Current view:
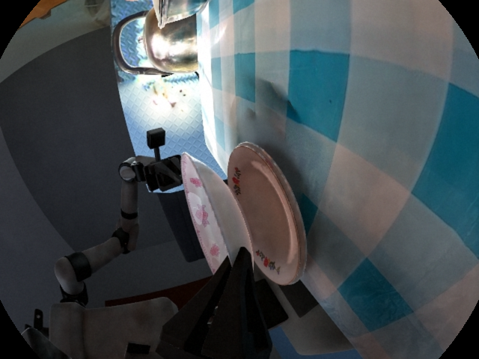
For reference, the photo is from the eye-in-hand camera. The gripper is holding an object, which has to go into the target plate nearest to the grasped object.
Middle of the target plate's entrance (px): [254, 217]
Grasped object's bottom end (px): [232, 224]
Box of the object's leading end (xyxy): [215, 181, 254, 265]
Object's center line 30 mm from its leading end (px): [207, 232]
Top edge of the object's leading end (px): [217, 183]
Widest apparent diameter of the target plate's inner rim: 138 px
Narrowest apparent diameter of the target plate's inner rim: 51 px
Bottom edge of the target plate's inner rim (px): [276, 278]
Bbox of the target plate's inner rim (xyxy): [229, 149, 296, 279]
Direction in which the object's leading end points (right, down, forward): [0.89, -0.25, 0.38]
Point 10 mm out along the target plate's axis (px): [247, 220]
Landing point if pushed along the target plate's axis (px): [254, 216]
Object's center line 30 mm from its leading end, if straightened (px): [206, 232]
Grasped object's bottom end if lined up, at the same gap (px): [232, 225]
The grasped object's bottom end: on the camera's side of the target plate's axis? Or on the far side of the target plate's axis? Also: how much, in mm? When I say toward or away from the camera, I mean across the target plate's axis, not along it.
Can't tell exactly from this view: probably between 4.0 mm to the camera's side and 11.0 mm to the far side. A closer look or another angle would help.
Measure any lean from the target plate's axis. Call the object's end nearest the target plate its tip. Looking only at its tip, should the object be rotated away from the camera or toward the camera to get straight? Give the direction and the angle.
Toward the camera, 4°
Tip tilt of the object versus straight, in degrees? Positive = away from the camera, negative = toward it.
+4°
